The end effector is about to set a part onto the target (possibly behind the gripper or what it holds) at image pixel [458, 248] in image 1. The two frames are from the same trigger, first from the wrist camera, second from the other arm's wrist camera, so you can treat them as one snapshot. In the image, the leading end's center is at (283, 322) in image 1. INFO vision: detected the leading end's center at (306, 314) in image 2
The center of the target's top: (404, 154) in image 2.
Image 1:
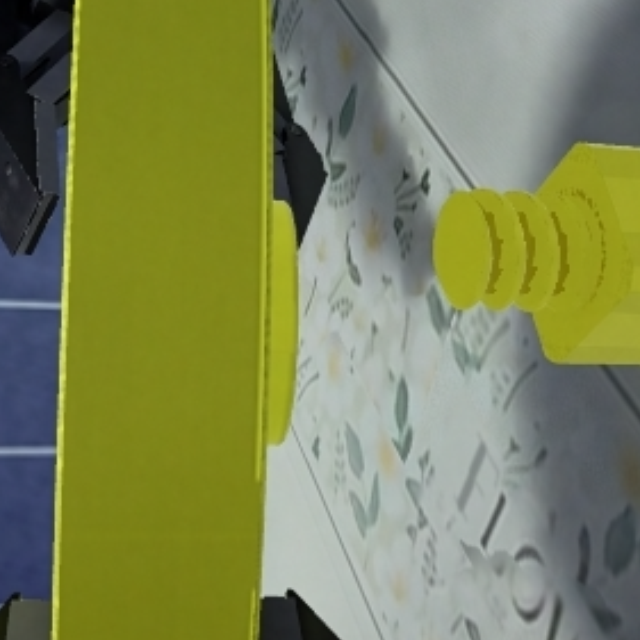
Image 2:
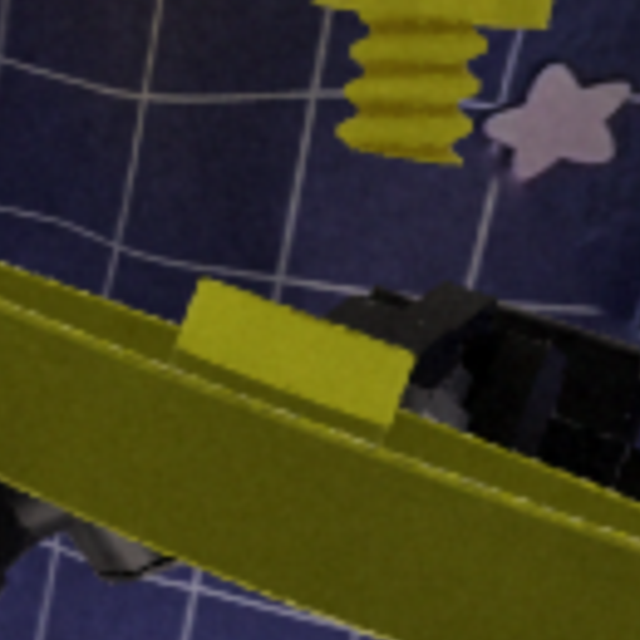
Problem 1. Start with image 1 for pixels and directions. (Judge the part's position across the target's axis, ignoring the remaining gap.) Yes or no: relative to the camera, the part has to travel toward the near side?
Yes
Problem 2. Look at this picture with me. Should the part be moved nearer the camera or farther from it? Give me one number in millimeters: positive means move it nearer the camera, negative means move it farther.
+2.1 mm
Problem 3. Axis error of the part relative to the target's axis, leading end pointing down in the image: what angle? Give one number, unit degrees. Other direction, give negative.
-1
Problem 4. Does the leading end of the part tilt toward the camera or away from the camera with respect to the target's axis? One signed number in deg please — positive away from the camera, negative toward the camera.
-15
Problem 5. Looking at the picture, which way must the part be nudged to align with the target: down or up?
Up
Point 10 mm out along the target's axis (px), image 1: (408, 246)
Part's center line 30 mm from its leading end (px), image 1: (105, 318)
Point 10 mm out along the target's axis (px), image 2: (393, 211)
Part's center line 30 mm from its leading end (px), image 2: (249, 466)
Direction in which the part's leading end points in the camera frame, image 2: [0.34, -0.94, -0.04]
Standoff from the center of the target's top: 0.0322 m
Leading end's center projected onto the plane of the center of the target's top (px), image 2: (336, 142)
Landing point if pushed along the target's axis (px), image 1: (450, 326)
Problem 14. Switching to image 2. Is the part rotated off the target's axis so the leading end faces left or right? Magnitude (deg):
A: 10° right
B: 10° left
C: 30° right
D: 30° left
A
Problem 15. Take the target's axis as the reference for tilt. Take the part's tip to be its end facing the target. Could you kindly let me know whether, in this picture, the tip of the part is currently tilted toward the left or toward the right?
The tip is tilted toward the right.
